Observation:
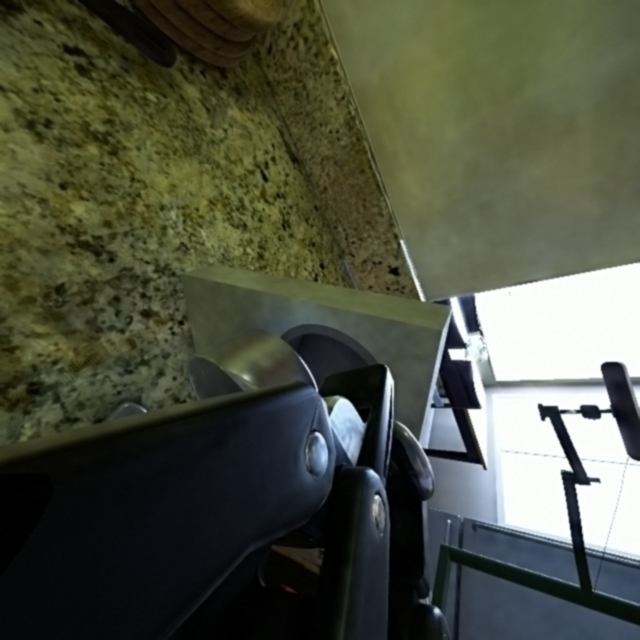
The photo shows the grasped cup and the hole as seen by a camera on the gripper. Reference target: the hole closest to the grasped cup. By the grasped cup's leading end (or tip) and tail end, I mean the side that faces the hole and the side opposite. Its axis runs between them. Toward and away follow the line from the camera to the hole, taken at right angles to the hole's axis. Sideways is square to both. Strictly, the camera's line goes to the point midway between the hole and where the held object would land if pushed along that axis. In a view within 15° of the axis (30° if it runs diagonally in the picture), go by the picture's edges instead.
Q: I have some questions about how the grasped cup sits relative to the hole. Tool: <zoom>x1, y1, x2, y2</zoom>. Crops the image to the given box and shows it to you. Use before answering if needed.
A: <zoom>220, 200, 510, 490</zoom>
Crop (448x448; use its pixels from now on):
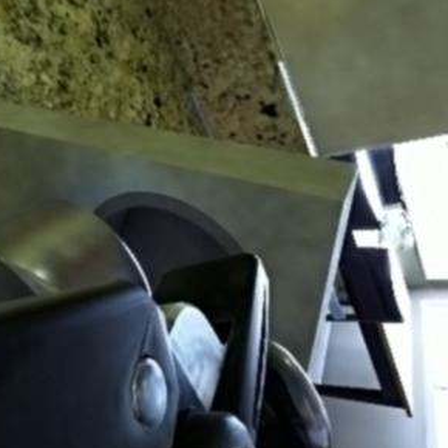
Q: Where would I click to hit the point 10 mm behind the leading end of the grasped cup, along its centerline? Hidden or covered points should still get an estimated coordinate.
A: (69, 286)
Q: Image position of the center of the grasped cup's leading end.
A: (88, 270)
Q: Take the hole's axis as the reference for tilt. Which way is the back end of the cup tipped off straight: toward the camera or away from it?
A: The back end is tipped away from the camera.
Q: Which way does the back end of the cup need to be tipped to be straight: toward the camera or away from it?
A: The back end needs to be tipped toward the camera.
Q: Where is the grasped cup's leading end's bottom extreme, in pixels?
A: (145, 335)
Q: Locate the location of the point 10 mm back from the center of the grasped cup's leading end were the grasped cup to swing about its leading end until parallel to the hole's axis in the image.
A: (71, 283)
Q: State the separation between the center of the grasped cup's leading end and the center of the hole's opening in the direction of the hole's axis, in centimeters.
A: 0.94 cm
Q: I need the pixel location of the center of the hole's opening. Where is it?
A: (162, 292)
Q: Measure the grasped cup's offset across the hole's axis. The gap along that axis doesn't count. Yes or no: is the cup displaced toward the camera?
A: No
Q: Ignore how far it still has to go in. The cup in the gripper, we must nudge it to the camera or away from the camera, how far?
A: To the camera, 12.9 mm.
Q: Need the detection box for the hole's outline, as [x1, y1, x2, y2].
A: [89, 205, 252, 371]
